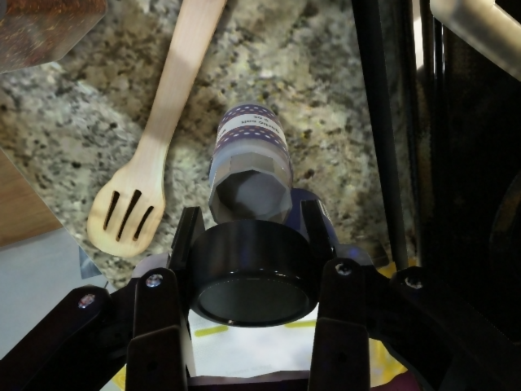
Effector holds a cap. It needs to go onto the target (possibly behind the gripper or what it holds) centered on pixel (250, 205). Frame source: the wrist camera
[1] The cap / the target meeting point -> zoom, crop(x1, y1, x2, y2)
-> crop(170, 120, 370, 320)
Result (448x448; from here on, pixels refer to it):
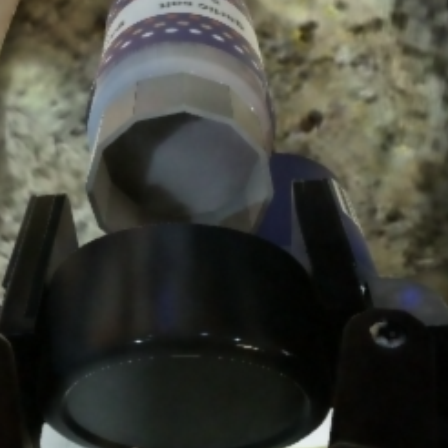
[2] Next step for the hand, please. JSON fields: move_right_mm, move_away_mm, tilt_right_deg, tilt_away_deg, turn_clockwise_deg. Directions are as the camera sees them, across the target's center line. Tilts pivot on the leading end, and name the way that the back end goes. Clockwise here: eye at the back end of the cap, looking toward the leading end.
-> {"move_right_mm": -0.1, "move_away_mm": -2.3, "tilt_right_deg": -1, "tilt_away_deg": -17, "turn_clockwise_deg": 0}
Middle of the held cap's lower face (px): x=180, y=297
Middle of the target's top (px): x=179, y=191
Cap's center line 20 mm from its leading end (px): x=184, y=409
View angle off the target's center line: 32°
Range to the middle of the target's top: 14.5 cm
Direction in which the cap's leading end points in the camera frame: [-0.05, -0.73, 0.68]
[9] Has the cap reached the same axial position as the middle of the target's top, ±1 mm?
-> No
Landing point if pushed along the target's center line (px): x=180, y=200
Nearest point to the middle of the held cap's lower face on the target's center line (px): x=180, y=286
